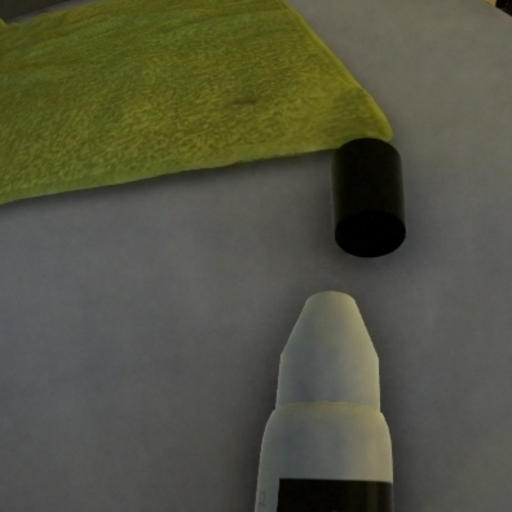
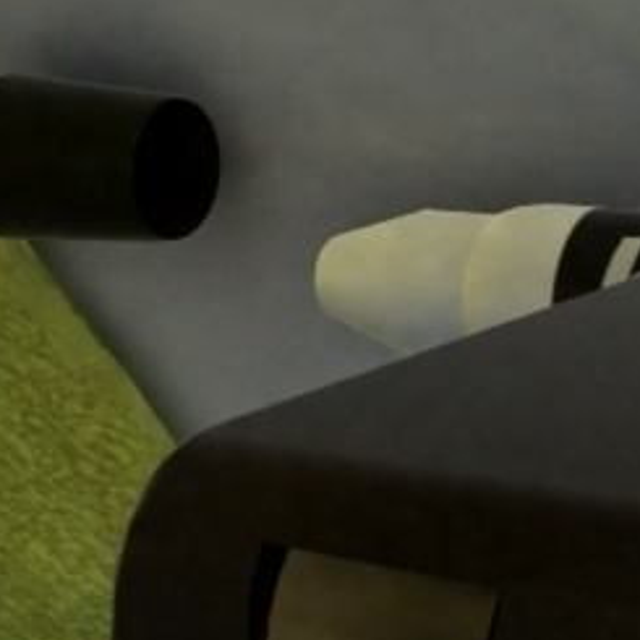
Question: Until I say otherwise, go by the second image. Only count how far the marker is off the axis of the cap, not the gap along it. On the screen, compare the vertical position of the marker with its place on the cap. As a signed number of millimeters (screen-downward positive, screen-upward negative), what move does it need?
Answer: -9.2 mm
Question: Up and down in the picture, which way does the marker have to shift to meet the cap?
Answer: Up
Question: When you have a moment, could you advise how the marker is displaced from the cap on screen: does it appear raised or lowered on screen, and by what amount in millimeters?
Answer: Lowered, 9.2 mm
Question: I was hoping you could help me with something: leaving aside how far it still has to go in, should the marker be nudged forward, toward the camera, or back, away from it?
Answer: forward
